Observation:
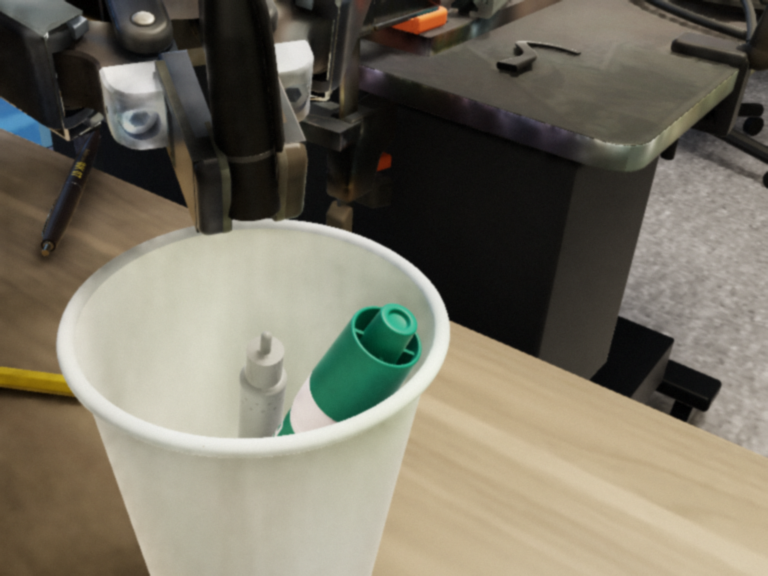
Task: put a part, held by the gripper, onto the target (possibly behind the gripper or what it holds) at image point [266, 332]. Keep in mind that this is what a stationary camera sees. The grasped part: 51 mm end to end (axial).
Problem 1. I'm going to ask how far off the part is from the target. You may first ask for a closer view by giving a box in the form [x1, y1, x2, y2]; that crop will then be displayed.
[60, 0, 420, 360]
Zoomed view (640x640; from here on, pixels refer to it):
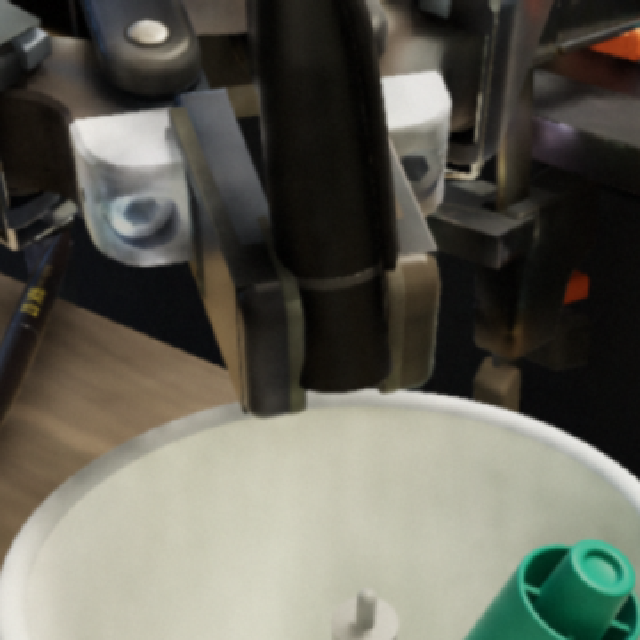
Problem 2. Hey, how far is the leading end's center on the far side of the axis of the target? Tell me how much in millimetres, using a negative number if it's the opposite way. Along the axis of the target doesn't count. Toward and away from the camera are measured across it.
0.6
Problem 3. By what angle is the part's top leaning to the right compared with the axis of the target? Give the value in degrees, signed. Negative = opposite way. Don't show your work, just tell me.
-5
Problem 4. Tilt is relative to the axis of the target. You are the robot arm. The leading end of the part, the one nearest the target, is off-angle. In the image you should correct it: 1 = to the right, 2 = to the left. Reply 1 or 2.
2
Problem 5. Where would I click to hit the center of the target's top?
(367, 591)
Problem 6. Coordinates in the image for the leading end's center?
(342, 369)
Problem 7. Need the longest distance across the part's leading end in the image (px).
104 px
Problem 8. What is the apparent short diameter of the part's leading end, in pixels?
46 px
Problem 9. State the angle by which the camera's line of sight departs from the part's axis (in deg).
63°
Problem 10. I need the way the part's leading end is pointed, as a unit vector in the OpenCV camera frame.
[0.02, 0.84, 0.54]
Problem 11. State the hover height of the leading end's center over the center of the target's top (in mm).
32.5 mm
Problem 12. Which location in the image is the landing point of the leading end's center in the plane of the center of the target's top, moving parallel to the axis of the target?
(347, 589)
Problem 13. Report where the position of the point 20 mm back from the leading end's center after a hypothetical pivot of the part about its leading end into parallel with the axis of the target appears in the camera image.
(338, 211)
